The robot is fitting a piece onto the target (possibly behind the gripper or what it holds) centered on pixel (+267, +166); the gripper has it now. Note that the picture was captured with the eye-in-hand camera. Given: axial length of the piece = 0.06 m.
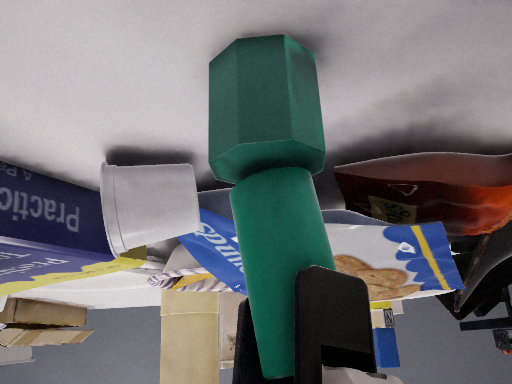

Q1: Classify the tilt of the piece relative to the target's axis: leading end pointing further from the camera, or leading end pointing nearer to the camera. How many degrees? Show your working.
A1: If it were straight, the piece would be seen about 69° from end-on
It's seen about 69° from end-on
Its rear end leans 69 - 69 = 0°
Answer: 0 degrees

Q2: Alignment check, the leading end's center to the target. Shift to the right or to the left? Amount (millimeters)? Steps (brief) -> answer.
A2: Leading end at (269, 184), target at (267, 166)
Gap along the axis ≈ 3.3 mm
Pushed straight on, it lands at (269, 175)
Its miss has a component of 0.6 px to the right
Scale that way ≈ 2.9 px/mm
Offset = 0.6 / 2.9 = 0.2 mm
Answer: 0.2 mm left

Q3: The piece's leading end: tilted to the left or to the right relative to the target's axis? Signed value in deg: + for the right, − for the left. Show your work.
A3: Leading end at (269, 184)
30 mm back along its center line: (292, 267)
If it were straight, that would be at (275, 269)
The difference has a component of 17.1 px to the right
At about 3.07 px/mm, that's 17.1 / 3.07 = 5.6 mm
Its rear end leans asin(5.6 / 30) = 11° that way, so its leading end points to the left
Answer: -11

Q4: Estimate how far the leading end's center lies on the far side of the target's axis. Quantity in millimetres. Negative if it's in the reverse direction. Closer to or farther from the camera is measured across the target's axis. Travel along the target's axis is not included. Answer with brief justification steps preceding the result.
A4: Leading end at (269, 184), target at (267, 166)
Gap along the axis ≈ 3.3 mm
Pushed straight on, it lands at (269, 175)
Its miss has a component of 8.9 px further from the camera
Scale that way ≈ 1.13 px/mm
Offset = 8.9 / 1.13 = 7.9 mm
Answer: 7.9

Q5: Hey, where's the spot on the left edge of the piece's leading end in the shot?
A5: (228, 194)

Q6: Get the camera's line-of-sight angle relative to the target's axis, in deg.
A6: 67

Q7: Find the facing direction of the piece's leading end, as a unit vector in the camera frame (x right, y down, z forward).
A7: [-0.23, -0.91, 0.34]

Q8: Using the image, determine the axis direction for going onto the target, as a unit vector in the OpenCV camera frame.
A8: [-0.05, -0.94, 0.34]
